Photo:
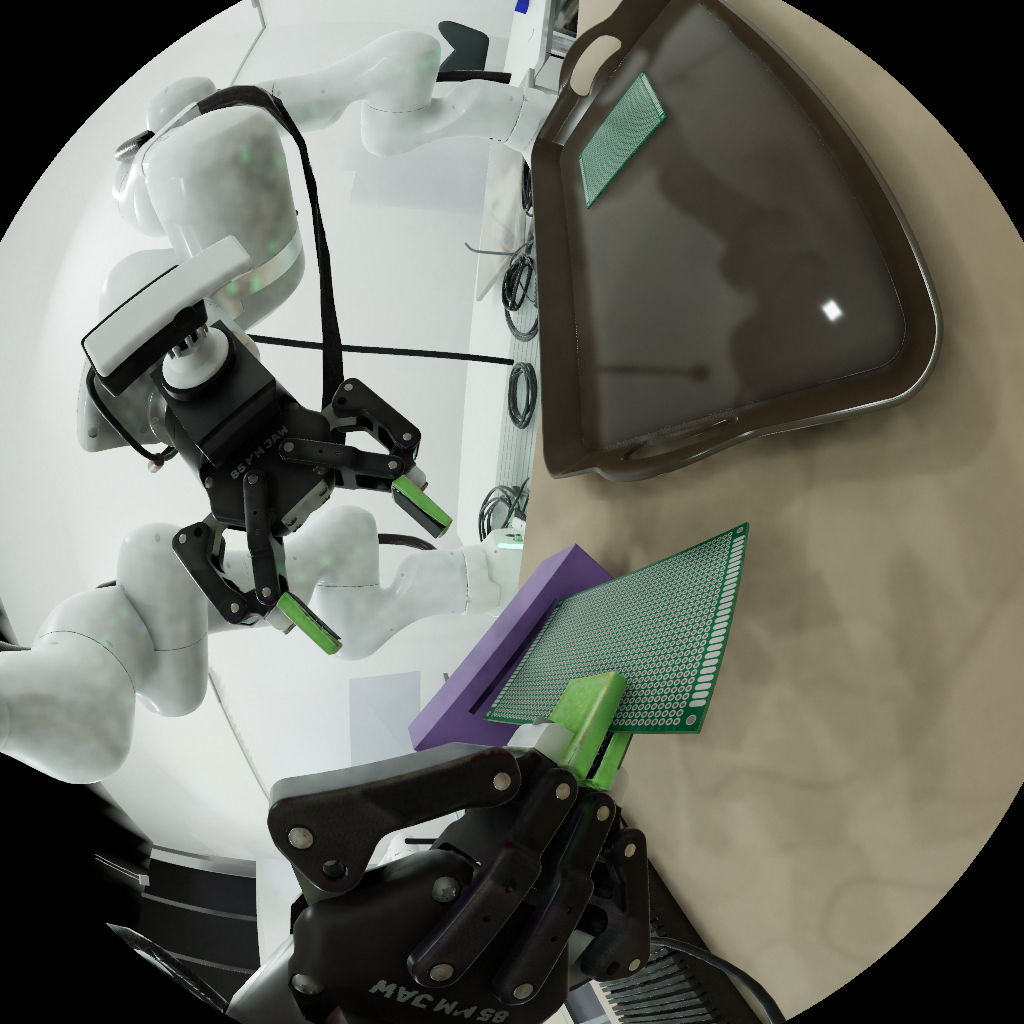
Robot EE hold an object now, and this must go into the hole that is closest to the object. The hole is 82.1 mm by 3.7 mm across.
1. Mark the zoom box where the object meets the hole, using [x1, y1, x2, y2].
[450, 430, 880, 860]
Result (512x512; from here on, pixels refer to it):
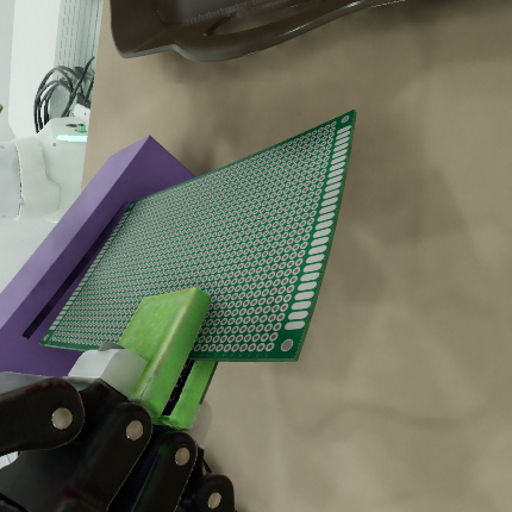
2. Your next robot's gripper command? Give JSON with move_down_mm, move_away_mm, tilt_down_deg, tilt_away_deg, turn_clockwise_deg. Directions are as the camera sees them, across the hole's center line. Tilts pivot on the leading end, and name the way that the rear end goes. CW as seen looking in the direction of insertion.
{"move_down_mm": 0.0, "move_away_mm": 0.1, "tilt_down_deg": 8, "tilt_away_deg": -11, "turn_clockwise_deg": 0}
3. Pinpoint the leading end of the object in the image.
(90, 269)
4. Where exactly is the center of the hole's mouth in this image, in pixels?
(79, 268)
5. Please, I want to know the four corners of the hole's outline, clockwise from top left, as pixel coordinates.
(125, 199), (131, 204), (27, 339), (21, 335)
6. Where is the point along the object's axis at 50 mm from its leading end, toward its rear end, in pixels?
(163, 256)
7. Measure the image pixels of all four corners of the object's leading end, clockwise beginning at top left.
(130, 202), (132, 204), (41, 345), (38, 343)
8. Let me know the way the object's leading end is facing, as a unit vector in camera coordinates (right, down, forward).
[-0.48, 0.39, 0.79]
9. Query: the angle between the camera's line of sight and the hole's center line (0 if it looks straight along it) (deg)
18°
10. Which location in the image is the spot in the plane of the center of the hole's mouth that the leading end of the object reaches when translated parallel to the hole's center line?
(78, 268)
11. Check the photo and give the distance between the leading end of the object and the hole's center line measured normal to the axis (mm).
0.1 mm
